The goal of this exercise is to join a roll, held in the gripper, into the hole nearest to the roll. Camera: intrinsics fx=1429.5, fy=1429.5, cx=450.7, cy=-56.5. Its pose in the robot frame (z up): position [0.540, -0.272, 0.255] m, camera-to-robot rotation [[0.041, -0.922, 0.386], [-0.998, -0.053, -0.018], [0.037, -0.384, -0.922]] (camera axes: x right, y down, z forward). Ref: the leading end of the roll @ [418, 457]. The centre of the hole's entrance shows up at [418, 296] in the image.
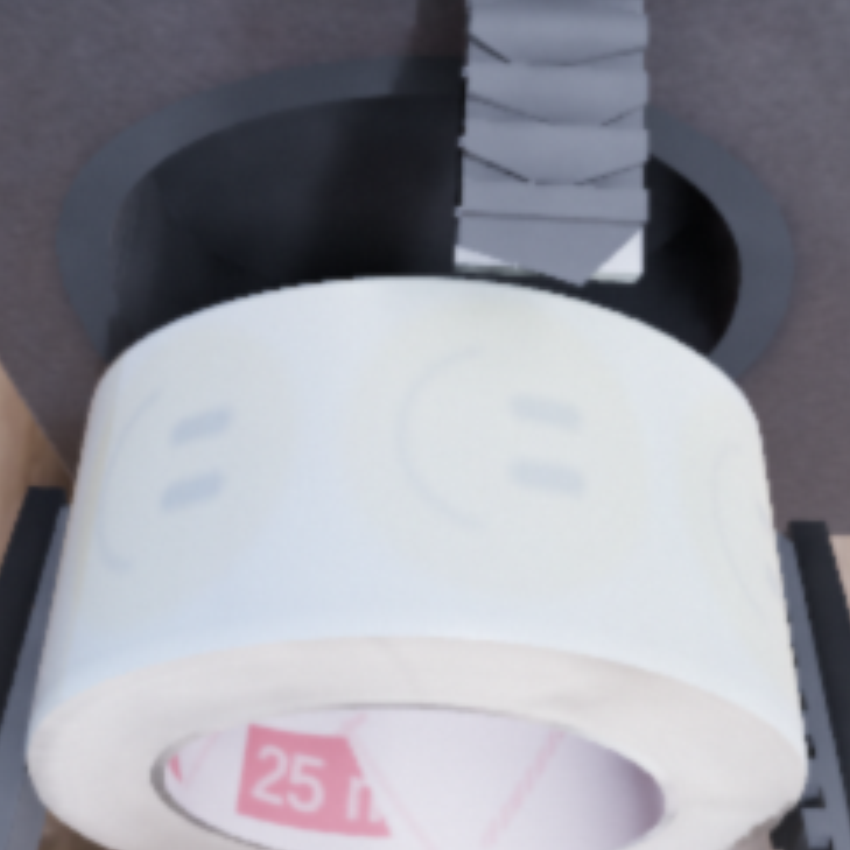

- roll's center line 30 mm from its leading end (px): [406, 796]
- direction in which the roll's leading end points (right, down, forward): [0.02, -0.70, 0.71]
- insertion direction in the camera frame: [0.02, -0.70, 0.71]
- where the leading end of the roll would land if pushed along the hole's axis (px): [425, 312]
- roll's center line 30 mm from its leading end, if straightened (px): [404, 797]
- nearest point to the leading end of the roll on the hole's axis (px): [412, 442]
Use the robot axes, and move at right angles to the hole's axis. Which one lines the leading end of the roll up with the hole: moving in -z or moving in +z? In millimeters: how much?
+z, 3 mm
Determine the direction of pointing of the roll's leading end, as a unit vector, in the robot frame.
[0.92, 0.00, -0.39]
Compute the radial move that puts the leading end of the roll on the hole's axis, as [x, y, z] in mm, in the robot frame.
[1.2, 0.8, 2.9]
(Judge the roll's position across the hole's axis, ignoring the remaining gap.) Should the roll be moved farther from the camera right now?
No
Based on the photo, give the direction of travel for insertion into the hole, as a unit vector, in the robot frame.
[0.92, 0.00, -0.38]
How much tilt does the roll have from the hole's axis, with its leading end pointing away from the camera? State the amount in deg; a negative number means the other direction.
0
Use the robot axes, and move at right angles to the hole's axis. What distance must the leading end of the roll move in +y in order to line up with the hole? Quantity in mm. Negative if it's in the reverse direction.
1
